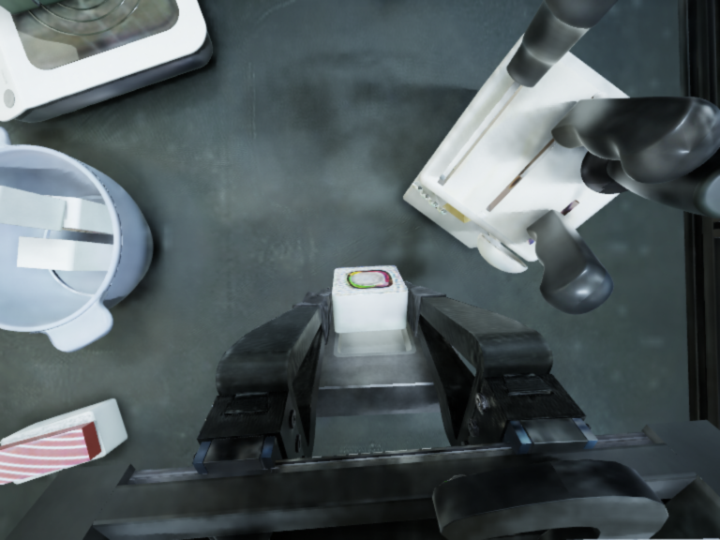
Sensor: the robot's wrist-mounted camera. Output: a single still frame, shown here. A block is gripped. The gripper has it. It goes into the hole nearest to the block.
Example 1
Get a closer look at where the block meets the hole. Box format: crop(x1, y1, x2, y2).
crop(300, 250, 450, 400)
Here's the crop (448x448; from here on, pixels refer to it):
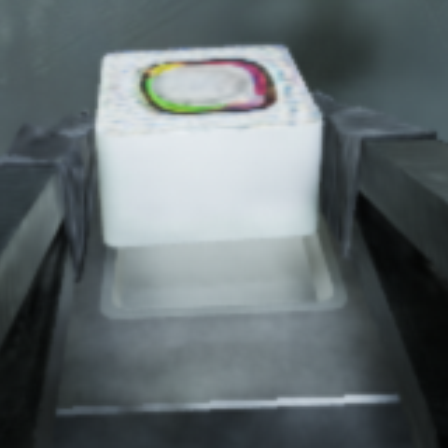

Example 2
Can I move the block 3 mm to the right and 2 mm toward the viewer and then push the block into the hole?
Not yet. Twist the block 2 deg clockwise, as seen from its rear end. Then make that move, and slide it straight in.

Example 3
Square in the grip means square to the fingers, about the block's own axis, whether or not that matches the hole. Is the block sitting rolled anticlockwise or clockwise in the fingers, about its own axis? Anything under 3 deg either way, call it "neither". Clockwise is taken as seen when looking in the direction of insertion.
neither

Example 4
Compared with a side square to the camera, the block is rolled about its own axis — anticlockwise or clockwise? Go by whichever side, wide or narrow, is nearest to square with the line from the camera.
Anticlockwise

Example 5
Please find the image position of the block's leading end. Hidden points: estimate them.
(203, 186)

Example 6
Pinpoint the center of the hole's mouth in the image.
(217, 236)

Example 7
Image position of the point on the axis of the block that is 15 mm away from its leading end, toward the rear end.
(202, 116)

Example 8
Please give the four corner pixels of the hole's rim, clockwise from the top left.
(121, 184), (300, 177), (338, 301), (111, 310)

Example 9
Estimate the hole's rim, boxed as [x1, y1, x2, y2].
[111, 177, 338, 310]

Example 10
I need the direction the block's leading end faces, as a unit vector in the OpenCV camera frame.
[0.02, 0.92, 0.39]

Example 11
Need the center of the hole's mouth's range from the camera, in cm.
15.8 cm

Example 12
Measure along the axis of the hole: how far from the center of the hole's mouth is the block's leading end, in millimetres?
11 mm

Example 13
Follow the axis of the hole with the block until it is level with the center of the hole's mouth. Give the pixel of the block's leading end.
(204, 231)

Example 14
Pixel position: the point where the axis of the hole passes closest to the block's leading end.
(217, 190)
